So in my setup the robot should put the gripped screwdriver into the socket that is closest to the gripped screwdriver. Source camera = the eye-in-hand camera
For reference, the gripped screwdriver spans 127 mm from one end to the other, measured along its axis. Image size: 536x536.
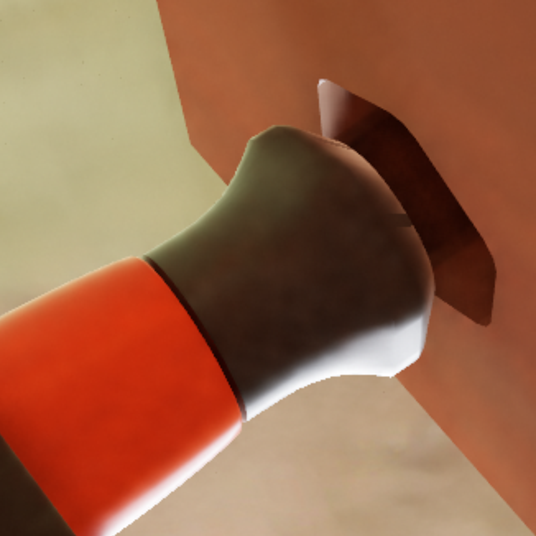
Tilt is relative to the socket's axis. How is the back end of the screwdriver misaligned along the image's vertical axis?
Tilted up
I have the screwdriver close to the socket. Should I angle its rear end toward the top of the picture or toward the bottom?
Bottom
